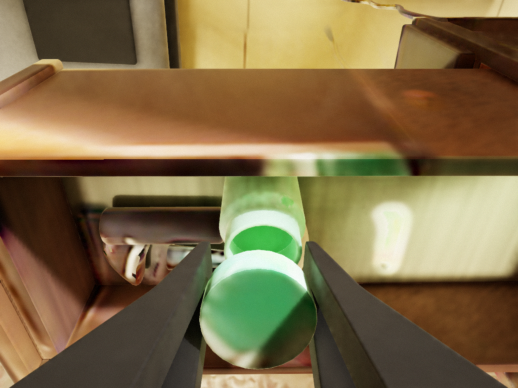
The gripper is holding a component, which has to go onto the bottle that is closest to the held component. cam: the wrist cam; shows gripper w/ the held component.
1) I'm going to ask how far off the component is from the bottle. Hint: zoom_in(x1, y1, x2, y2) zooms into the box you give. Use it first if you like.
zoom_in(150, 170, 330, 350)
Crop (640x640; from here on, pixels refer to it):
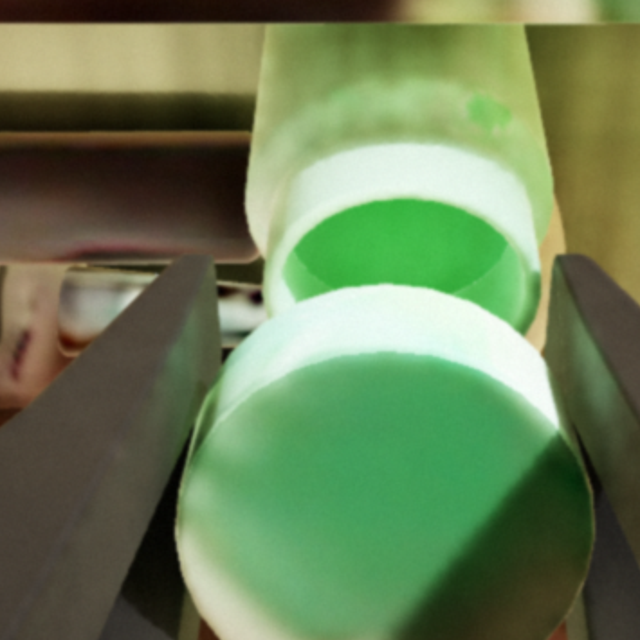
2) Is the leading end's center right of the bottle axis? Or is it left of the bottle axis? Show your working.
Leading end at (384, 454), bottle at (402, 298)
Gap along the axis ≈ 17.6 mm
Pushed straight on, it lands at (382, 299)
Its miss has a component of 19.8 px left
Scale that way ≈ 11.29 px/mm
Offset = 19.8 / 11.29 = 1.8 mm
Answer: Left
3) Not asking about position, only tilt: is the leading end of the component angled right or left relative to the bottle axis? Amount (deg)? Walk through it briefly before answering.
Leading end at (384, 454)
10 mm back along its center line: (385, 531)
If it were straight, that would be at (385, 563)
The difference has a component of 1.0 px right
At about 14.1 px/mm, that's 1.0 / 14.1 = 0.1 mm
Its back end leans asin(0.1 / 10) = 1° that way, so its leading end points left
Answer: 1° left
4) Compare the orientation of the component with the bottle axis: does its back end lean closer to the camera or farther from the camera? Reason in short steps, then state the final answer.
Leading end at (384, 454)
10 mm back along its center line: (385, 531)
If it were straight, that would be at (385, 563)
The difference has a component of 26.6 px closer to the camera
At about 8.98 px/mm, that's 26.6 / 8.98 = 3.0 mm
Its back end leans asin(3.0 / 10) = 17° that way, so its leading end points farther from the camera
Answer: Closer
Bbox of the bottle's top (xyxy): [261, 188, 542, 396]
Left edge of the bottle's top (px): (260, 301)
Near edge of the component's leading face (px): (379, 280)
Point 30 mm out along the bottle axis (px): (410, 591)
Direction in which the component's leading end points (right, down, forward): [-0.01, -0.28, 0.96]
